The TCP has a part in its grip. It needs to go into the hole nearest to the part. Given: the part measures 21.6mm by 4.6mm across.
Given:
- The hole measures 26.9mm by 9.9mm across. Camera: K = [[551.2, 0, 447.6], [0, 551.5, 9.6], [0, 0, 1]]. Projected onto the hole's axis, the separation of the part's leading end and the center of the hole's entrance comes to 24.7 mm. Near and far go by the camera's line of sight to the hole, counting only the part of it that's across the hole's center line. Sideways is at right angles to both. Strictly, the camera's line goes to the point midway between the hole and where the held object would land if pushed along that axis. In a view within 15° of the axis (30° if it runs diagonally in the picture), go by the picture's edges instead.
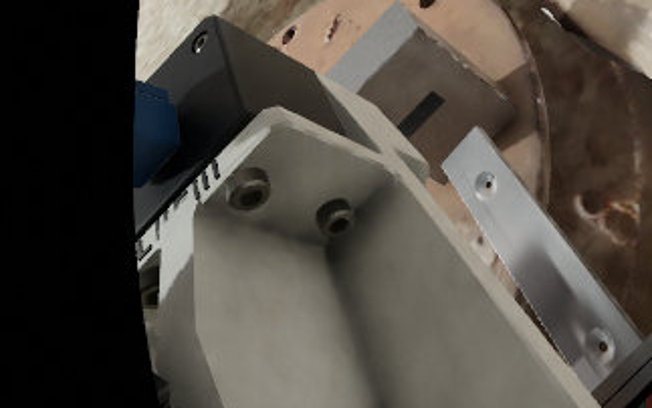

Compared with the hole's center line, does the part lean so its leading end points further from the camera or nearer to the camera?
nearer

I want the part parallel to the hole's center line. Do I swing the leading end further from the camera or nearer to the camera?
further

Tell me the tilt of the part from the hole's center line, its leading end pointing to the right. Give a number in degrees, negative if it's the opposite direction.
-1

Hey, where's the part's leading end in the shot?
(461, 146)

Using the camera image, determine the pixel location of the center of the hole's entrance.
(417, 118)

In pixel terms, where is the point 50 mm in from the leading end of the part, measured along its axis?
(533, 248)

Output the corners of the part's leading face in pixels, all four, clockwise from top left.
(476, 124), (482, 128), (447, 167), (440, 164)

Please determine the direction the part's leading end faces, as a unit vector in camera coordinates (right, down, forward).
[-0.45, -0.48, 0.75]

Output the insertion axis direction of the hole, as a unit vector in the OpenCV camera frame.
[-0.41, -0.45, 0.79]

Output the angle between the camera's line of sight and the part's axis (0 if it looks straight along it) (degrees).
53 deg

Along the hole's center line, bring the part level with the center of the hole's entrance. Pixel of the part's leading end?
(436, 109)
